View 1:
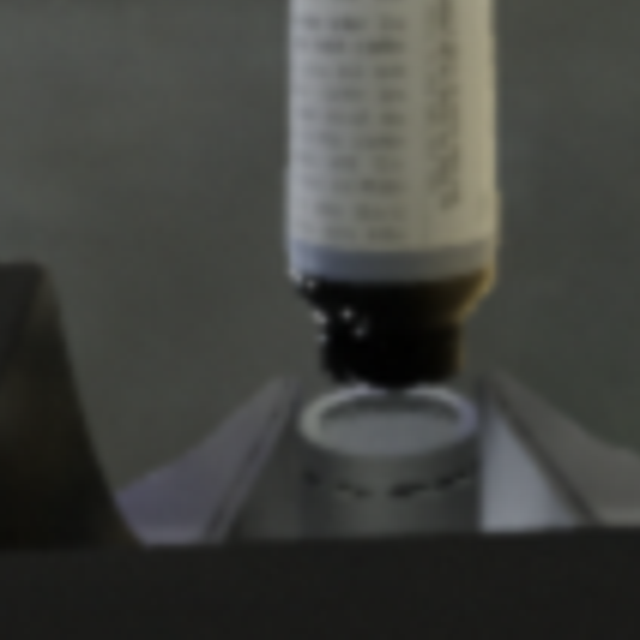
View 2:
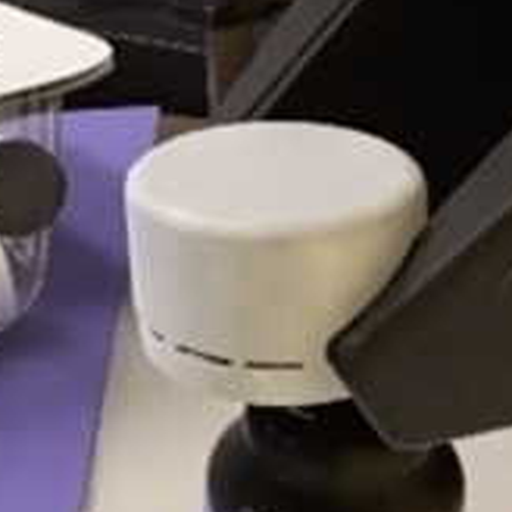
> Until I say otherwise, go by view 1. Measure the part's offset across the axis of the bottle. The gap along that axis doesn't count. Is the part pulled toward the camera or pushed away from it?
pushed
